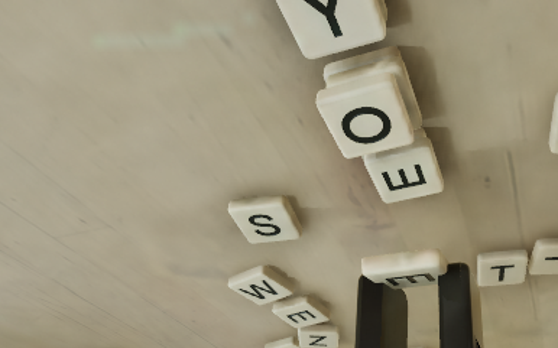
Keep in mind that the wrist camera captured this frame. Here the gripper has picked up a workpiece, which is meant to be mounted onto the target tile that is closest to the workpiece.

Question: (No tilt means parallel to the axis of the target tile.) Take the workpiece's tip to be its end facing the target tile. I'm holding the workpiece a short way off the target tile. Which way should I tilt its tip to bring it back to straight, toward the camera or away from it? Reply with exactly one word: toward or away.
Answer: away
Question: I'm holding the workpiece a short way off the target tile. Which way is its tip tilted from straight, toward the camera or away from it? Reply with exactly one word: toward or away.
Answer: toward
